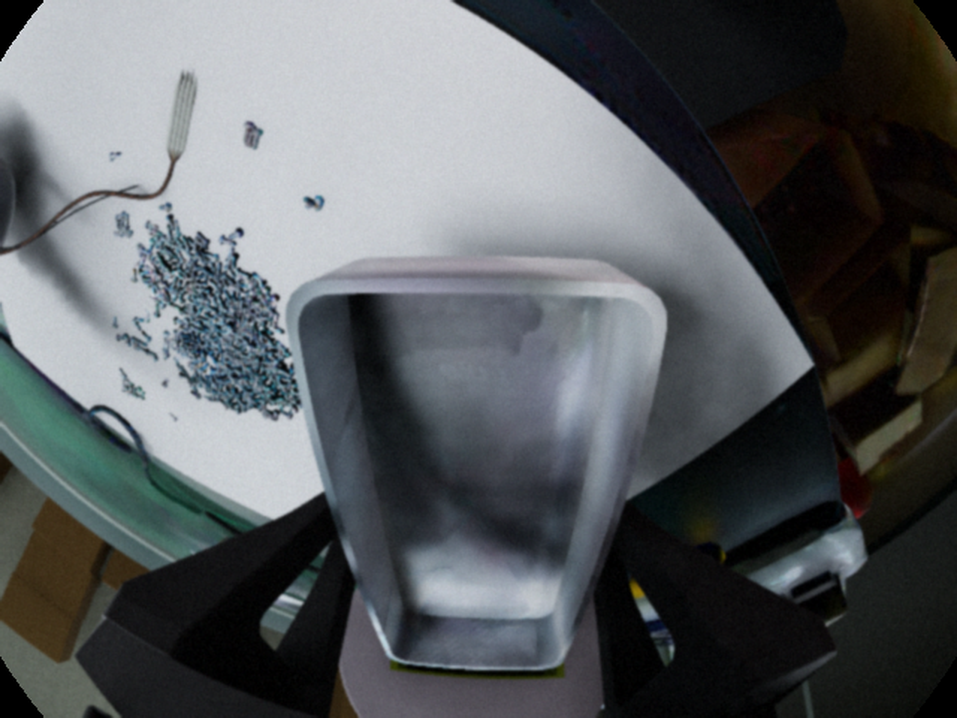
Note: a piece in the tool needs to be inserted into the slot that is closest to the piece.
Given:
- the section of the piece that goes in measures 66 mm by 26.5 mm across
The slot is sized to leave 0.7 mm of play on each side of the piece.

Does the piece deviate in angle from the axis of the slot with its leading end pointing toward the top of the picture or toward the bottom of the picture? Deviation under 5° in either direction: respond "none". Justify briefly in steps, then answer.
Leading end at [476, 641]
50 mm back along its center line: [475, 575]
If it were straight, that would be at [484, 615]
The difference has a component of 41.0 px toward the top of the picture
At about 2.98 px/mm, that's 41.0 / 2.98 = 13.8 mm
Its tail end leans asin(13.8 / 50) = 16° that way, so its leading end points toward the bottom of the picture
=> Down

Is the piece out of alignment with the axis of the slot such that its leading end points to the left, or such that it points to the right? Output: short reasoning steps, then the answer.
Leading end at [476, 641]
50 mm back along its center line: [475, 575]
If it were straight, that would be at [484, 615]
The difference has a component of 8.1 px to the left
At about 3.31 px/mm, that's 8.1 / 3.31 = 2.4 mm
Its tail end leans asin(2.4 / 50) = 3° that way, so its leading end points to the right
=> Right
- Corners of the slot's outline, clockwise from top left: [405, 610], [555, 618], [556, 675], [397, 667]
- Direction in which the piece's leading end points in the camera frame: [0.00, 0.92, 0.39]
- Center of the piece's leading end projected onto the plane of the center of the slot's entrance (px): [474, 646]
